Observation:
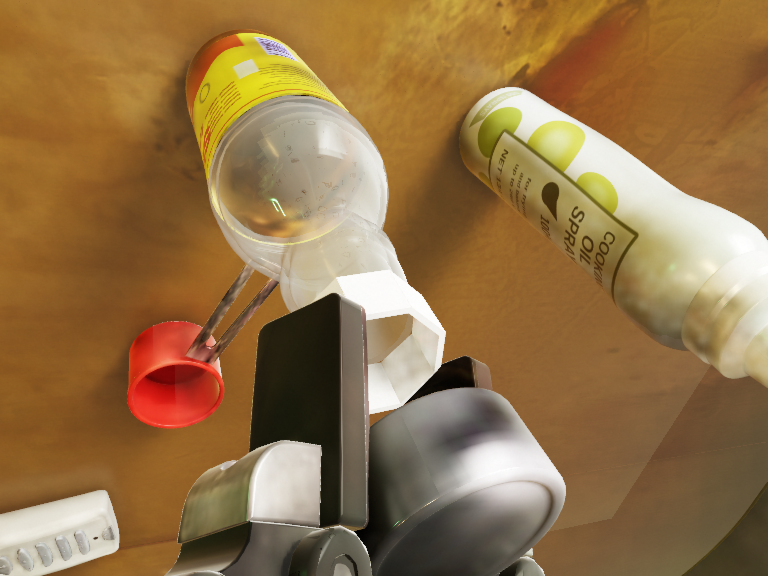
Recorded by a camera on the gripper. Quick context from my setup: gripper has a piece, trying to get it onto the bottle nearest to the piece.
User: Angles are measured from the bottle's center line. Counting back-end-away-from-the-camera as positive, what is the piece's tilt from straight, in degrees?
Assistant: 4 degrees
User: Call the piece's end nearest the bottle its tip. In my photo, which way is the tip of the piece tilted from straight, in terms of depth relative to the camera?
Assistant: Toward the camera
